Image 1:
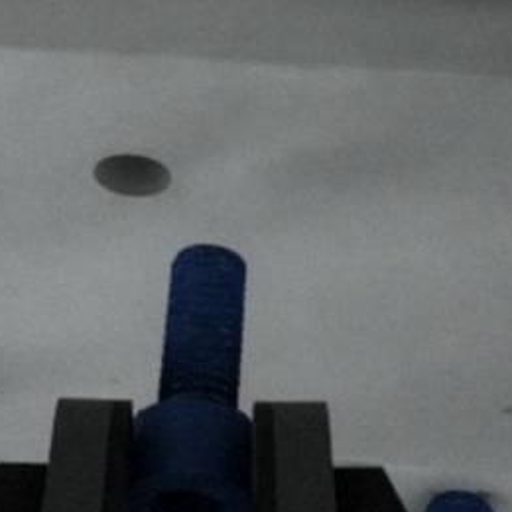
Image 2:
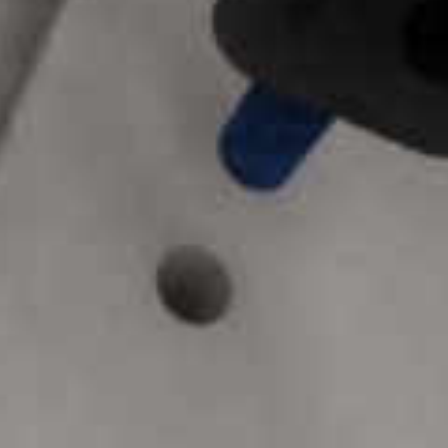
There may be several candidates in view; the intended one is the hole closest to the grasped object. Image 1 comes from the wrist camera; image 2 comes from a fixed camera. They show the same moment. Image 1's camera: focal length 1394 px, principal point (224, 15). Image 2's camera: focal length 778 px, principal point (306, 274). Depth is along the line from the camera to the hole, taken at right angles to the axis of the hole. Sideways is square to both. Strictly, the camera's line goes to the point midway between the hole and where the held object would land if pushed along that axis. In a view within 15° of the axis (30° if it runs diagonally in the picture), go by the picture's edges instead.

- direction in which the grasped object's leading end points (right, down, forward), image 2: [-0.42, 0.42, 0.80]
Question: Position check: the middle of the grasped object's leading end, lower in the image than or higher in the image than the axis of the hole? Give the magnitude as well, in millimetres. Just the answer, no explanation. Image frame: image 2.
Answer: higher, 6.2 mm
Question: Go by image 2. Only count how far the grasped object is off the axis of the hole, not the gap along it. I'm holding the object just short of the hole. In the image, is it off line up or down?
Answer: up
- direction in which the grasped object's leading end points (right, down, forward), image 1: [0.06, -0.67, 0.74]
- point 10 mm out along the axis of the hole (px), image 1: (122, 254)
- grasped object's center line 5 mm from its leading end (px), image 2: (272, 130)
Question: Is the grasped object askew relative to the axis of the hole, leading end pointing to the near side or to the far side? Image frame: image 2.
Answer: far side
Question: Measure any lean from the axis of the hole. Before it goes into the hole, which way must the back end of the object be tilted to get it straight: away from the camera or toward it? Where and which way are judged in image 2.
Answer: The back end must be tilted 4.6° away from the camera.
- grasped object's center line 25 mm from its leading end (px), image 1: (191, 473)
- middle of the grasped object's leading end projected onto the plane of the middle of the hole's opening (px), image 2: (201, 204)
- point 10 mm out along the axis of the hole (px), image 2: (242, 248)
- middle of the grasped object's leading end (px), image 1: (209, 263)
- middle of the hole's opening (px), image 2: (195, 284)
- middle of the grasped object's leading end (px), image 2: (253, 158)
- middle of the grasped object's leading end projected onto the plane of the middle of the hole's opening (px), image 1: (216, 175)
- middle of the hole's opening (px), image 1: (132, 177)
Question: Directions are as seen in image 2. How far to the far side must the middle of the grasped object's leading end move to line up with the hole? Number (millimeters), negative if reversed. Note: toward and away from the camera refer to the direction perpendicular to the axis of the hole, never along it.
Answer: -7.6
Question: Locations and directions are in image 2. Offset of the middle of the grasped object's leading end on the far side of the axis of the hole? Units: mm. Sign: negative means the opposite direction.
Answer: 7.6
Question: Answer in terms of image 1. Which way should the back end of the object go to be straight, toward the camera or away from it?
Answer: Away from the camera, by 9.6°.
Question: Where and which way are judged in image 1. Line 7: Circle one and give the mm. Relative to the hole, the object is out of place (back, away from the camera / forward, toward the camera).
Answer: Forward, toward the camera, 2.2 mm
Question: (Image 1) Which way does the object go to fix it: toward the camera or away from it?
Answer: Away from the camera, 2.2 mm.
